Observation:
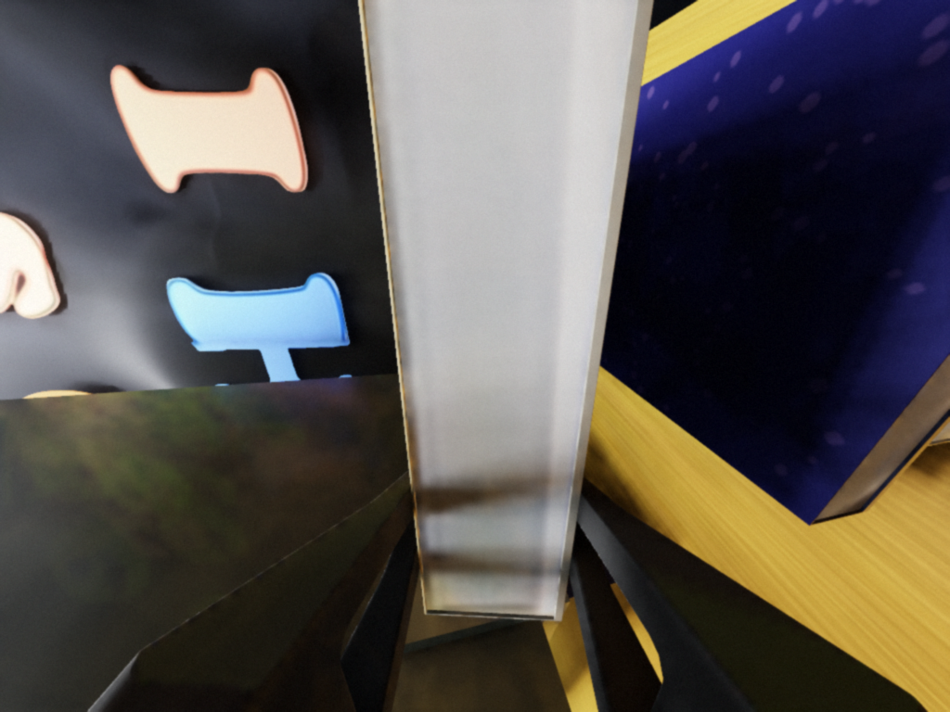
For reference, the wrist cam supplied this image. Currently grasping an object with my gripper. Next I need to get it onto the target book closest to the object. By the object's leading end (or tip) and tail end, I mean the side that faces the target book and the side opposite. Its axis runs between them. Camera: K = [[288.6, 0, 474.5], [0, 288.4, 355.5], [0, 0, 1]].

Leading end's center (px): [526, 297]
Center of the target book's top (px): [626, 246]
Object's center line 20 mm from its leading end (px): [496, 297]
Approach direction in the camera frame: [0.98, -0.06, 0.21]
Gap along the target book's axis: 69.7 mm
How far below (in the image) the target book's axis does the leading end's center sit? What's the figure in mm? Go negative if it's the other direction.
32.6
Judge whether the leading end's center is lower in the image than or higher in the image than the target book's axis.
Lower
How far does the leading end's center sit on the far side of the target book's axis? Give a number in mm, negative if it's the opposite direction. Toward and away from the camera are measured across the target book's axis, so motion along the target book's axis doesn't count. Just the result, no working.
0.5
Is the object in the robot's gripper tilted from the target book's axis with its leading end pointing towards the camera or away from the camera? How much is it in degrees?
15° towards
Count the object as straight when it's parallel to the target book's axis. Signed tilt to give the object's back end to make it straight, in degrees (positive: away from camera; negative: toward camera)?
-15°
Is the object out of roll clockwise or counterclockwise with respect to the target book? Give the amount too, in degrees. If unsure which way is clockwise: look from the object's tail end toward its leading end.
6° counterclockwise
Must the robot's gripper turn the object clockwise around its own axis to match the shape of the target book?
Yes
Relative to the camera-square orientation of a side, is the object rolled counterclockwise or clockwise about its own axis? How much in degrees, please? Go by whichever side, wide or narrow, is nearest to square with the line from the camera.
8° clockwise
